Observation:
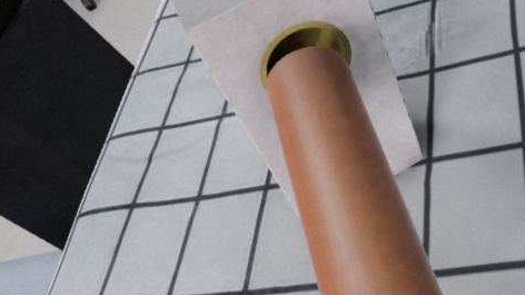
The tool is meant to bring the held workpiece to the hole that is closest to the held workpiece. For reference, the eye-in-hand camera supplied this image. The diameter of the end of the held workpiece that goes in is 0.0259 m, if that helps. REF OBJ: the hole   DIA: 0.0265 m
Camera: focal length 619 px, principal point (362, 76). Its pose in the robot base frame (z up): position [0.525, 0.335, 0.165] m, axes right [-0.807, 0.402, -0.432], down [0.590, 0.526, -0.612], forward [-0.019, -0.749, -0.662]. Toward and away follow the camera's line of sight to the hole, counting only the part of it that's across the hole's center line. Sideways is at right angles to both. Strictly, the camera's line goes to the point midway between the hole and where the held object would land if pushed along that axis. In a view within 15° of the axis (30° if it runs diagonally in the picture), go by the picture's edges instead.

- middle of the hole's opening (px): (306, 64)
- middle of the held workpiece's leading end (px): (307, 77)
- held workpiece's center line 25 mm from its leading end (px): (327, 137)
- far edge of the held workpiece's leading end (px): (324, 101)
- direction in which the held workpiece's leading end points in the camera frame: [-0.29, -0.66, 0.69]
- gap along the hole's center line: 9 mm
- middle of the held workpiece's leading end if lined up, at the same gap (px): (316, 79)
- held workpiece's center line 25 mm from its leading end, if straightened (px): (337, 125)
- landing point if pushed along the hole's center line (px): (297, 62)
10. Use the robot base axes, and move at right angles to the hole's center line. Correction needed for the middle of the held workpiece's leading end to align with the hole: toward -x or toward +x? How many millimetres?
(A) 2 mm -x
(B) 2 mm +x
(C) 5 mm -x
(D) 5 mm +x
A
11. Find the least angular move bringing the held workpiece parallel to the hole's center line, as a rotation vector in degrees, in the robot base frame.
[4, 0, 10]
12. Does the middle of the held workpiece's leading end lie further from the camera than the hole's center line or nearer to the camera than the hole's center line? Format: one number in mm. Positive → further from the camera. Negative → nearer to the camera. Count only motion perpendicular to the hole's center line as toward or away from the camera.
-3
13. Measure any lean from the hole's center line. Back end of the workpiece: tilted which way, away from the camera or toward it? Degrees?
Away from the camera, 5°
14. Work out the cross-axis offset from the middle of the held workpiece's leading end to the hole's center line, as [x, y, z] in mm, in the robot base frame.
[-1.9, 0.0, -2.9]
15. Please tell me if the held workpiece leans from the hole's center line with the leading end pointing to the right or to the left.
right
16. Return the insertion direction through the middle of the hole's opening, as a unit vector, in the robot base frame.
[0.00, -1.00, 0.00]
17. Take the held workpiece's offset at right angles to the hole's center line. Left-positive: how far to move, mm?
-2 mm
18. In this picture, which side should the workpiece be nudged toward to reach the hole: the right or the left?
It should be nudged toward the right.
